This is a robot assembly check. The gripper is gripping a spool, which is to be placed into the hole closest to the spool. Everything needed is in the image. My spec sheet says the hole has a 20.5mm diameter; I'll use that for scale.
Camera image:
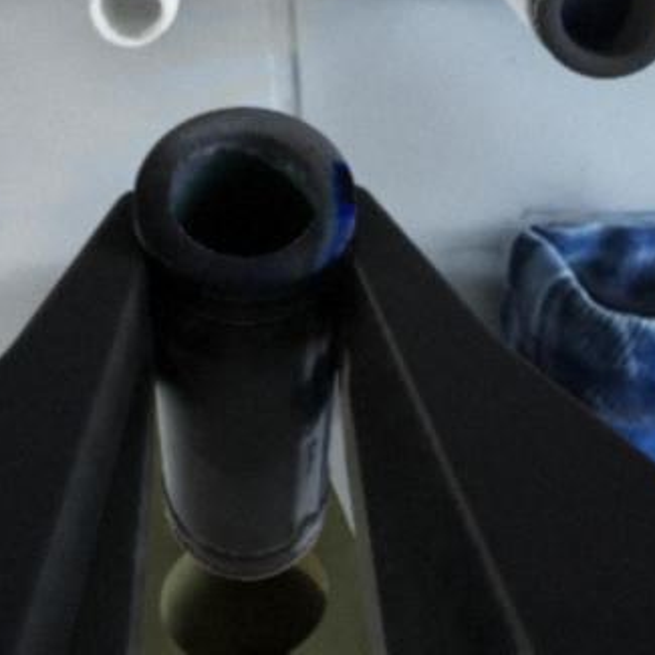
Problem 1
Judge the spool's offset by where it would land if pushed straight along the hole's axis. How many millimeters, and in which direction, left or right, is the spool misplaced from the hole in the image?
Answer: 2 mm, right
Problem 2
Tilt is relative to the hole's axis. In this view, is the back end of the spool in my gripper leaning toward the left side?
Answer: No
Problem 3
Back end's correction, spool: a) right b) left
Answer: b
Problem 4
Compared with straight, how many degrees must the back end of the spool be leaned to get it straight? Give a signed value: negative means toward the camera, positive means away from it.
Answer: +27.7°
